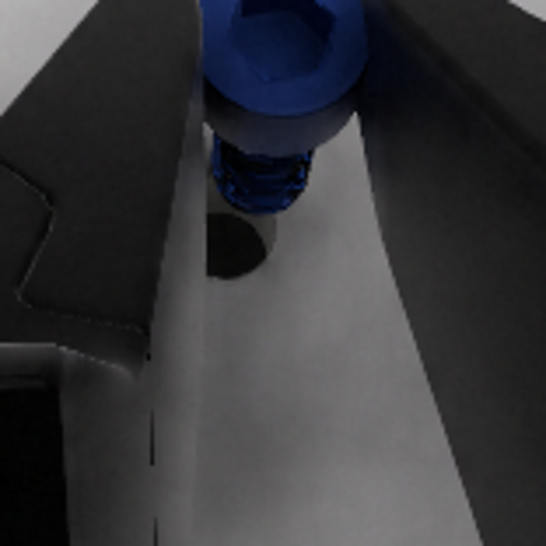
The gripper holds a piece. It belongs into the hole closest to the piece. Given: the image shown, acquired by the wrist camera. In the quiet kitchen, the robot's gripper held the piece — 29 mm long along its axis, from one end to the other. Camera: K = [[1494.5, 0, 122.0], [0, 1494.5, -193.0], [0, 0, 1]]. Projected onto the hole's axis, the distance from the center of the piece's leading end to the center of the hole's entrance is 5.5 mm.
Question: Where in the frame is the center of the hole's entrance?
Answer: [224, 225]

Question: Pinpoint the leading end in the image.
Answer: [259, 167]

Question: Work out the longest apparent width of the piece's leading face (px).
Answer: 100

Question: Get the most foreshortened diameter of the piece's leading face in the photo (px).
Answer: 93

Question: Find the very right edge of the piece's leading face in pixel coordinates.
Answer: [308, 167]

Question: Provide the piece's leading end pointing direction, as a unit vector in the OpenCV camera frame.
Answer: [0.03, 0.55, 0.84]

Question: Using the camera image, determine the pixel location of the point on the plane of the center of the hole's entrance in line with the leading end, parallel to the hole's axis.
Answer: [256, 184]

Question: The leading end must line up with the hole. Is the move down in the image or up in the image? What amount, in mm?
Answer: 3.6 mm down

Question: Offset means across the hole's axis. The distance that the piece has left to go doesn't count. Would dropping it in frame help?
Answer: Yes

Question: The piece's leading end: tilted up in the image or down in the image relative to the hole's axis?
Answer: Down

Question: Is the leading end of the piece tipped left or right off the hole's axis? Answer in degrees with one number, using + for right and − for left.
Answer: -0.6

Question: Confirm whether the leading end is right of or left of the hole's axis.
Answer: Right

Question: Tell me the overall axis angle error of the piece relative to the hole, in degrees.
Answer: 4.4

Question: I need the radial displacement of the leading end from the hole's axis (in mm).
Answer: 4.7
